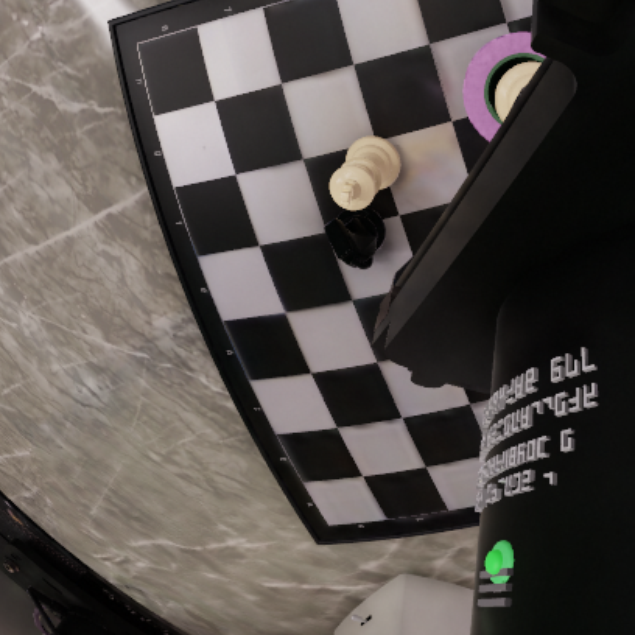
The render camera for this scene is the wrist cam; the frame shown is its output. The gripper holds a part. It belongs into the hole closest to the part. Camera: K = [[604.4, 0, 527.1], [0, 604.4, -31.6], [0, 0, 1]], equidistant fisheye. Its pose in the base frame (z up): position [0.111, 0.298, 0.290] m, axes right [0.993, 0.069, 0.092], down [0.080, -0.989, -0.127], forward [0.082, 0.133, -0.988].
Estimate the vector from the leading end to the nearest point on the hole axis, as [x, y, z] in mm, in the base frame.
[-0.3, 0.2, 0.0]
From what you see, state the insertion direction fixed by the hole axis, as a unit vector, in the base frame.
[0.00, 0.00, -1.00]
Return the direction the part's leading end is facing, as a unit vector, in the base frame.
[-0.13, 0.06, -0.99]
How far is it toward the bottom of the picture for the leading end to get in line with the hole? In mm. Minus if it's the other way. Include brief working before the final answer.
Leading end at (530, 97), hole at (524, 92)
Gap along the axis ≈ 20.9 mm
Pushed straight in, it lands at (524, 93)
Its miss has a component of 0.5 px toward the bottom of the picture
Scale that way ≈ 2.63 px/mm
Offset = 0.5 / 2.63 = 0.2 mm
Answer: -0.2
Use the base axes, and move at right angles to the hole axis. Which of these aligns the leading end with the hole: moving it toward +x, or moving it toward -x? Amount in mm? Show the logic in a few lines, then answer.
Move to the right ≈ -0.3 mm, along [1.00, 0.07, 0.00]
Move toward the bottom of the picture ≈ -0.2 mm, along [0.07, -1.00, 0.00]
x: -0.3 × 1.0 + -0.2 × 0.07 = -0.3 mm
Answer: 0.3 mm -x
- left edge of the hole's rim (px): (487, 92)
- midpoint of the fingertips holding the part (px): (568, 79)
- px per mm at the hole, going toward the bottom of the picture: 2.6
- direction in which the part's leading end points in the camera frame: [-0.21, 0.06, 0.98]
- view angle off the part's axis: 15°
